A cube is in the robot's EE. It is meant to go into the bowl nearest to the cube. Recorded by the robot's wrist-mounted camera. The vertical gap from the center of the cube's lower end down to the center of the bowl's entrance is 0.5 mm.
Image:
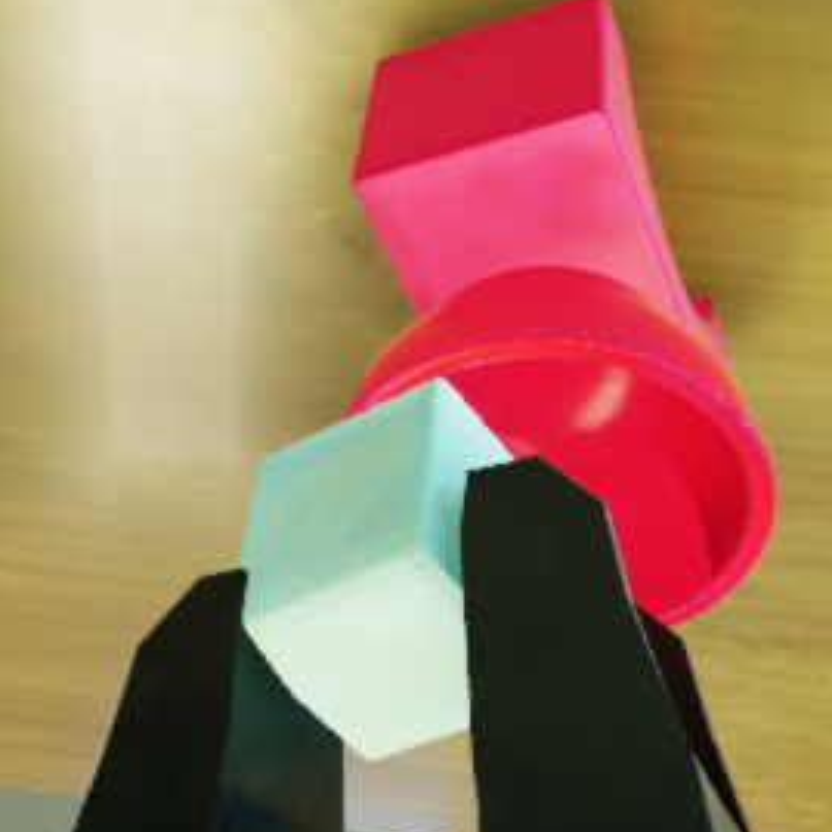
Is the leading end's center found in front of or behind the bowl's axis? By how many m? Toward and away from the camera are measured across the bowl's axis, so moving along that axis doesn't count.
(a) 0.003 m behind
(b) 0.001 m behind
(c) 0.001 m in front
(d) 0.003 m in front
d
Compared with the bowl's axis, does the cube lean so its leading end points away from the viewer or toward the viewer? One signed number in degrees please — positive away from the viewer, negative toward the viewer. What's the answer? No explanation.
1
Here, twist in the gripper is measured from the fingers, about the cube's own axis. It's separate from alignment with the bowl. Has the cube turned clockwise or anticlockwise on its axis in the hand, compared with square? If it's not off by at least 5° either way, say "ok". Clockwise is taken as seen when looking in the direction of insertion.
anticlockwise
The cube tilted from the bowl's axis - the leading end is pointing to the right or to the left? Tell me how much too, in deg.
1° left
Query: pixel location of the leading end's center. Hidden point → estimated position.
(413, 485)
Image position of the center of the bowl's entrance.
(544, 510)
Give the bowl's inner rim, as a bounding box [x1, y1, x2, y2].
[344, 359, 752, 637]
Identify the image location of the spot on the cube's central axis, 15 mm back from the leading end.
(402, 597)
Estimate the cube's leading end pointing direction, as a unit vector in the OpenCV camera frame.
[0.09, -0.64, 0.76]
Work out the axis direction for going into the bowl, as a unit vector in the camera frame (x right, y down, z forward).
[0.10, -0.65, 0.76]
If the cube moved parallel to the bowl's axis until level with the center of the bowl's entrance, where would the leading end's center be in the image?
(414, 481)
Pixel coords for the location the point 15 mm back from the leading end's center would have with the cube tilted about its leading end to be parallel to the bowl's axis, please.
(399, 598)
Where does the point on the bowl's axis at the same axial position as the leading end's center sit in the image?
(544, 514)
